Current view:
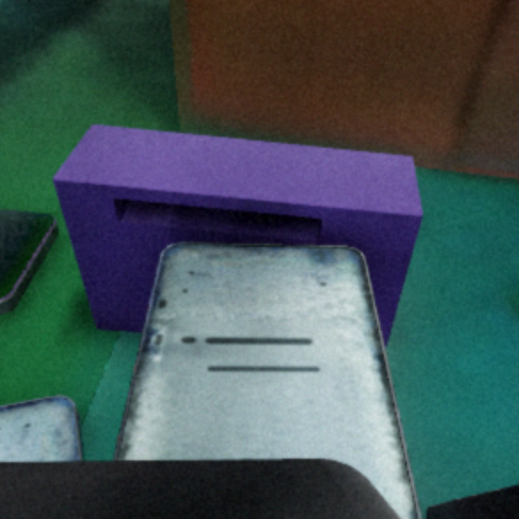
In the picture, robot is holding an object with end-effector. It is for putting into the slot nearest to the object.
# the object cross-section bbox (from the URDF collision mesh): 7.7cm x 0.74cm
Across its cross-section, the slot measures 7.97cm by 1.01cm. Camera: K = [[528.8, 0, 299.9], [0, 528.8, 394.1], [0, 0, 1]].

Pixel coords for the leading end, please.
(264, 251)
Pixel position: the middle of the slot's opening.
(218, 220)
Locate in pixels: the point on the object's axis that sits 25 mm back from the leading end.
(264, 291)
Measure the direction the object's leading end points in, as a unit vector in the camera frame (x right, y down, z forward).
[-0.04, -0.75, 0.66]
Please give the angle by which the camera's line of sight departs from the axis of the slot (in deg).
33.1
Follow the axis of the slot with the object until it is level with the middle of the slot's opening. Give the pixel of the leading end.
(266, 241)
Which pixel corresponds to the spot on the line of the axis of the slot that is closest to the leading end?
(215, 230)
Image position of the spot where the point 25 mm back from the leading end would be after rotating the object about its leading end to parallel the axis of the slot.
(257, 292)
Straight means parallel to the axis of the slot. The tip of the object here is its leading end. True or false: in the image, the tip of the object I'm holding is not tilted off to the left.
False
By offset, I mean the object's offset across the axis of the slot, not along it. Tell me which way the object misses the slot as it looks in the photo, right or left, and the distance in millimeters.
Right, 20 millimeters
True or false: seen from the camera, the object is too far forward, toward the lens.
False
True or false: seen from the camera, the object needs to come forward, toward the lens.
True
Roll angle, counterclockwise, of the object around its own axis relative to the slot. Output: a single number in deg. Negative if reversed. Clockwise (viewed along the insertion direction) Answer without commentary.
1.3
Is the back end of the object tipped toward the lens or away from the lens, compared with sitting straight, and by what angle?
Toward the lens, 2.4°
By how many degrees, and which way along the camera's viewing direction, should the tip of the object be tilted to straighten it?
2.4° toward the camera
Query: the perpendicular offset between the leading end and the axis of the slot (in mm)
20
